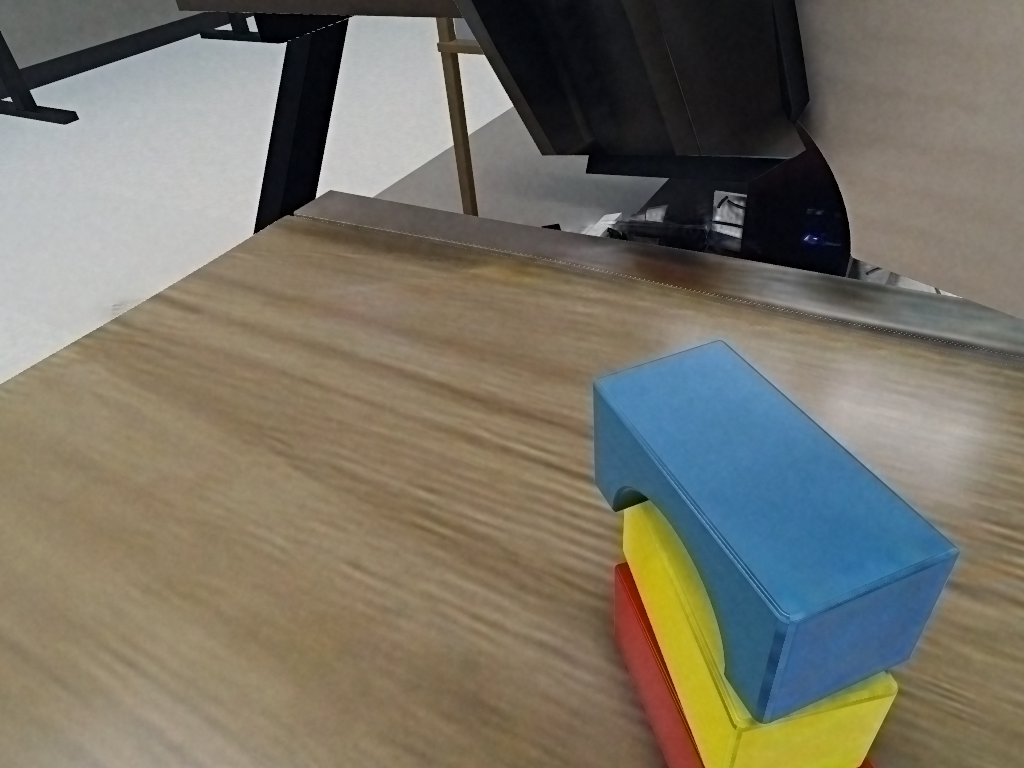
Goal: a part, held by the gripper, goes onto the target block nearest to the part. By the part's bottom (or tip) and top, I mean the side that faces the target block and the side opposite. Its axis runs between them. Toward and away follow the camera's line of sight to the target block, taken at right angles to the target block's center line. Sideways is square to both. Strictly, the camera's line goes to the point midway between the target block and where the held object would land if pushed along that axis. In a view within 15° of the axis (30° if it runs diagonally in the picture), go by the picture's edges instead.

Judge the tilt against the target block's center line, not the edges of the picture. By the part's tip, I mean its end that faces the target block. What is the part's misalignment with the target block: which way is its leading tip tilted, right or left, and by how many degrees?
Right, 6.0 degrees
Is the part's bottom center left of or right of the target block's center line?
right
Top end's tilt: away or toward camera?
toward
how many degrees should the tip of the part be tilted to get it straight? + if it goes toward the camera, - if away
+5.3°
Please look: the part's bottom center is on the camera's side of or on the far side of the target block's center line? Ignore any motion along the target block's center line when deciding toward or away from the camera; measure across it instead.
camera's side
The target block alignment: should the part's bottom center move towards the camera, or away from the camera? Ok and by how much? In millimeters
12 mm away
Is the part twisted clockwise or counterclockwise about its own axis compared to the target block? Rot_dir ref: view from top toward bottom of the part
counterclockwise
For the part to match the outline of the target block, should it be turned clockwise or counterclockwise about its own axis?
clockwise
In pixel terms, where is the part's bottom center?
(810, 148)
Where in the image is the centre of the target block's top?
(748, 450)
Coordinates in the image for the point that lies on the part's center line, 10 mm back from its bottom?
(815, 53)
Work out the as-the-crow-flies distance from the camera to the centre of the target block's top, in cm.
13.0 cm
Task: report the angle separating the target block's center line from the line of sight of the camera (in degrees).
46.7
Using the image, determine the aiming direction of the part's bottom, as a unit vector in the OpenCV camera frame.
[0.22, 0.73, 0.65]
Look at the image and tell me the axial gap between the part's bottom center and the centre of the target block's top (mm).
57
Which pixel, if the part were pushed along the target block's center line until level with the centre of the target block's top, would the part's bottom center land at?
(748, 504)
